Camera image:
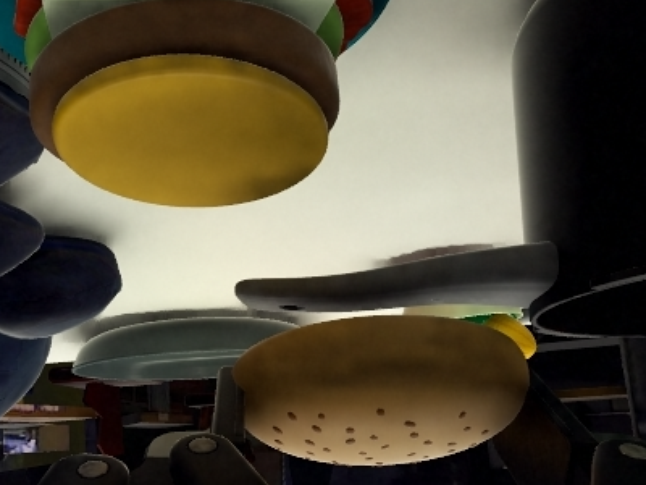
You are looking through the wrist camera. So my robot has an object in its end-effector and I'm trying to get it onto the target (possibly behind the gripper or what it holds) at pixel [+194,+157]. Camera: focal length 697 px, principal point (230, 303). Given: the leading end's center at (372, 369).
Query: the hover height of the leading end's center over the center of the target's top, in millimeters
47.8 mm
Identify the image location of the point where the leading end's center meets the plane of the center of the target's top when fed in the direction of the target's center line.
(353, 179)
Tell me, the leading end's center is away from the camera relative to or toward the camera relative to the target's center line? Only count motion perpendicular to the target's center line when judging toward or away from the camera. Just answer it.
Away
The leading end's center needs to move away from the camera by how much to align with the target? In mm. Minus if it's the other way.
-22.8
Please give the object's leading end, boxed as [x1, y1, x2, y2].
[232, 310, 522, 409]
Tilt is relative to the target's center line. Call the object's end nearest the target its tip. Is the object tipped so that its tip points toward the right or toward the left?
Its tip points toward the right.
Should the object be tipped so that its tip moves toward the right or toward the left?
Its tip should move toward the left.
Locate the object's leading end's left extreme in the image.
(232, 373)
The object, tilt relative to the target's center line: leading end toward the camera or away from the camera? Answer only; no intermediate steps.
Away
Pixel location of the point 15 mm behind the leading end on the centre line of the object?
(377, 431)
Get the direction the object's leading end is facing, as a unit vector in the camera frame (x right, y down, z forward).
[0.01, -0.90, 0.43]
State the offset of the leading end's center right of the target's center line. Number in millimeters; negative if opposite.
37.0
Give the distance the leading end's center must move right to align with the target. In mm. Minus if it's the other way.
-37.0
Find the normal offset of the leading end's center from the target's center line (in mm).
43.5 mm
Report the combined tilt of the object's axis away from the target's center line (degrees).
15°
